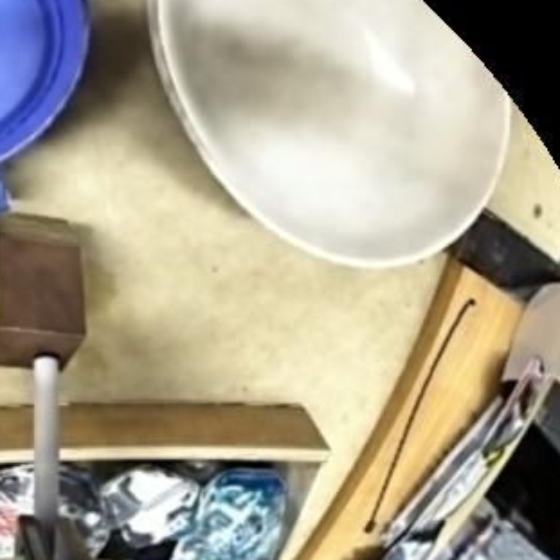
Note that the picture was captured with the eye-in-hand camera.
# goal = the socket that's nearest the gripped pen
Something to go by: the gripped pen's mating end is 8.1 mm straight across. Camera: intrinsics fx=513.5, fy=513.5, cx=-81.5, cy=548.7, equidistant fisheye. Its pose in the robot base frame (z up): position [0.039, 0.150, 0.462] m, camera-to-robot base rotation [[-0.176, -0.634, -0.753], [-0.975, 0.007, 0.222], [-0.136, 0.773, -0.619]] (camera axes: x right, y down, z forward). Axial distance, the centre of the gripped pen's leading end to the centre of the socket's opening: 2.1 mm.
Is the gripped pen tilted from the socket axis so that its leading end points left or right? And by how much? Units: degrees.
0°
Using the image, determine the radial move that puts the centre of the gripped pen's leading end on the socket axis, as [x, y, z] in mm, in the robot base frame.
[-2.9, -0.5, -2.2]
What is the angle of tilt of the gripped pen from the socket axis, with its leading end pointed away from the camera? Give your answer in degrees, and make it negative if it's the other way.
-2
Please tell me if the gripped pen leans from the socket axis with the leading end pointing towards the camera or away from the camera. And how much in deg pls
2° towards
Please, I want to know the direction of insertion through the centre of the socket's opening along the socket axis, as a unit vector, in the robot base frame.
[0.61, -0.05, -0.79]
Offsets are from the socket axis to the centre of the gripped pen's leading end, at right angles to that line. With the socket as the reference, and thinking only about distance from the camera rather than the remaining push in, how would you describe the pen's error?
Closer to the camera than the target
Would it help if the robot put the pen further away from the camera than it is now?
Yes
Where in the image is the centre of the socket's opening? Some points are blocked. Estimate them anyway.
(47, 356)
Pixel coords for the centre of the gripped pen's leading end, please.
(45, 358)
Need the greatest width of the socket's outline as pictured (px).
26
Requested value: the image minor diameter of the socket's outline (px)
10
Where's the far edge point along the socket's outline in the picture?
(47, 361)
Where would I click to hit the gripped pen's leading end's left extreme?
(33, 358)
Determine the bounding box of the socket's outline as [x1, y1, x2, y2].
[33, 351, 60, 361]
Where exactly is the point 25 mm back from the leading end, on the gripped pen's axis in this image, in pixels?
(46, 430)
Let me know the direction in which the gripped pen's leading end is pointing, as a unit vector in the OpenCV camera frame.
[0.03, -1.00, -0.02]
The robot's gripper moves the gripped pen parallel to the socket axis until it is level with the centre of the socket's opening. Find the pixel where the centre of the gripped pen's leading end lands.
(45, 352)
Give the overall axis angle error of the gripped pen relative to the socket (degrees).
2
